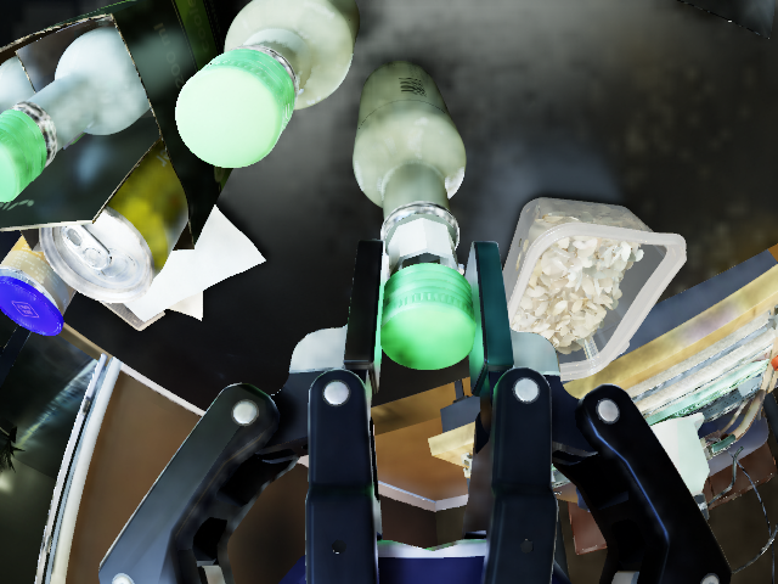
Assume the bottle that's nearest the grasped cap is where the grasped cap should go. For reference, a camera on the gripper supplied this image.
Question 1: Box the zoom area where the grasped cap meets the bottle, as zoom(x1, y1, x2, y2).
zoom(330, 230, 480, 380)
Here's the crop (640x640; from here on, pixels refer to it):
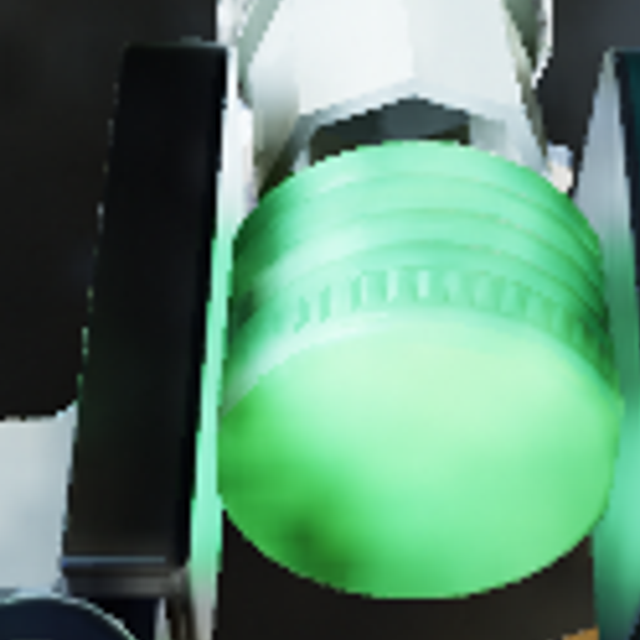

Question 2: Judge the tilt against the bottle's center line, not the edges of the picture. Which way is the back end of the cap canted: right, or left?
It's canted left.

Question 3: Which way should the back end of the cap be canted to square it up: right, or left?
It should be canted right.

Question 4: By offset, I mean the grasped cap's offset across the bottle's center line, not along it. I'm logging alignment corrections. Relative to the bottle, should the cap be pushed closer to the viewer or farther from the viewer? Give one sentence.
It should be pushed closer to the viewer.

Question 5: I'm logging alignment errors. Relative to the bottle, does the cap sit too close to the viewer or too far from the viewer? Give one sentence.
It sits too far from the viewer.

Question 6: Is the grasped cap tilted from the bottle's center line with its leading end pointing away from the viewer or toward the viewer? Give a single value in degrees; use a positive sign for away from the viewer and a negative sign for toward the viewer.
7

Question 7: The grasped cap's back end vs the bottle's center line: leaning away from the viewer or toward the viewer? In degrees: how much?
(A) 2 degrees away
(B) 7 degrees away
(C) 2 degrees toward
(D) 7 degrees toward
D

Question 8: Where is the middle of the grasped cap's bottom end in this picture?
(413, 284)

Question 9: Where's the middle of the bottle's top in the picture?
(406, 194)

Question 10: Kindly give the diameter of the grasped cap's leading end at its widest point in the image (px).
383 px

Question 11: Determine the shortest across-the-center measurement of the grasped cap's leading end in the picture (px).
290 px

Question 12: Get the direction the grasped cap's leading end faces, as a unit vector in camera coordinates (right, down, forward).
[0.04, -0.65, 0.76]

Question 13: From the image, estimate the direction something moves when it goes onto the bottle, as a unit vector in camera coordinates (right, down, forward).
[-0.03, -0.73, 0.68]

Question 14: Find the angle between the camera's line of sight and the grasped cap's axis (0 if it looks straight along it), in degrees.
41 degrees

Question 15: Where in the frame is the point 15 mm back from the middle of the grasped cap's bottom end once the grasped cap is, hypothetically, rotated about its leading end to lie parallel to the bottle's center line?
(434, 469)

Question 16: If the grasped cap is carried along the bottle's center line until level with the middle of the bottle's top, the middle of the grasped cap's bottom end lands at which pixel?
(404, 213)
